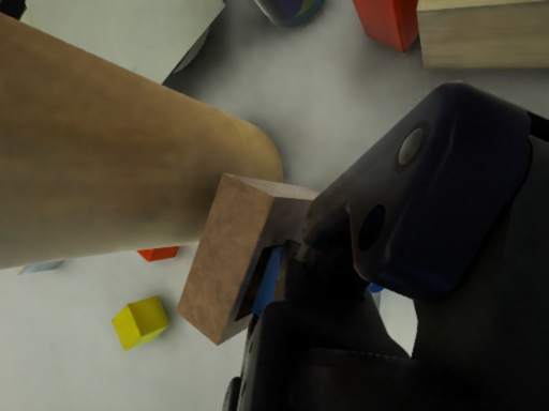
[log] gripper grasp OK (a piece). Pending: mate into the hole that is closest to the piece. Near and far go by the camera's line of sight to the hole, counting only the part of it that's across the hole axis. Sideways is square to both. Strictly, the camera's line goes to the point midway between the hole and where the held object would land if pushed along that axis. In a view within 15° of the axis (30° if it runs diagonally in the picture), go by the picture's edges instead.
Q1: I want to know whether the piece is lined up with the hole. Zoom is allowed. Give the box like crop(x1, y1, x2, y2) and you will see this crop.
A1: crop(160, 190, 320, 350)
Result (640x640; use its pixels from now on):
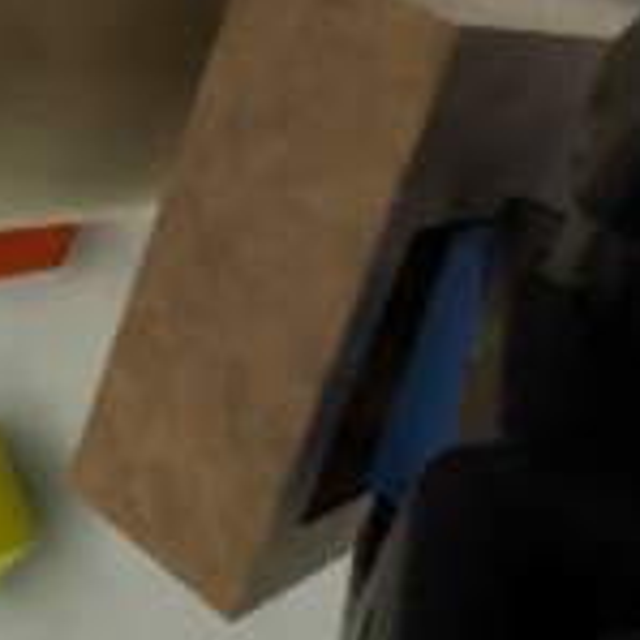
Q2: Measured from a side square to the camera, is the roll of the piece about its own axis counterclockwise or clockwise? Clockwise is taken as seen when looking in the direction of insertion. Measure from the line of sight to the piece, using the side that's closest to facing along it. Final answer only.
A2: counterclockwise
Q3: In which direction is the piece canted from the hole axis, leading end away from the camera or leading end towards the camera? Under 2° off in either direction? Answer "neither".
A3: away
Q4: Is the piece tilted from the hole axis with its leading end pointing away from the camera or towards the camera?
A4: away
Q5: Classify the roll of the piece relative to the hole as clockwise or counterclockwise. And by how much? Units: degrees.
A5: 4° counterclockwise
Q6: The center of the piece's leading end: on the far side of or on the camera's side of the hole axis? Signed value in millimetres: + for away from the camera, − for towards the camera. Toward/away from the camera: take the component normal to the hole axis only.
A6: 2
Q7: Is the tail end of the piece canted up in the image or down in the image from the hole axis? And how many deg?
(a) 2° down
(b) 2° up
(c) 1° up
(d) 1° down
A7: a
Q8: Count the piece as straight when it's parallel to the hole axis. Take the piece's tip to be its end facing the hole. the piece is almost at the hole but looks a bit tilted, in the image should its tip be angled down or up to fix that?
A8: its tip should be angled down.
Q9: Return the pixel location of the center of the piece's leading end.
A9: (445, 344)
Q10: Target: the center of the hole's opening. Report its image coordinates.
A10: (404, 365)
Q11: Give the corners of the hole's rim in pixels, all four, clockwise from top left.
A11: (412, 231), (502, 212), (397, 478), (296, 533)
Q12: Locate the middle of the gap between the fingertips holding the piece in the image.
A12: (514, 390)
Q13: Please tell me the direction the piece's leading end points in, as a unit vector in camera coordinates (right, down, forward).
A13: [-0.77, -0.40, 0.50]
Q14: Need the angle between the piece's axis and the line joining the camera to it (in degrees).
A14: 66
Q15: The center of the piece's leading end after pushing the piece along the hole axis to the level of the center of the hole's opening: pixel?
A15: (429, 334)
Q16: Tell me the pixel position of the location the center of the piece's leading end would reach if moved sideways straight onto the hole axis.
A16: (420, 376)
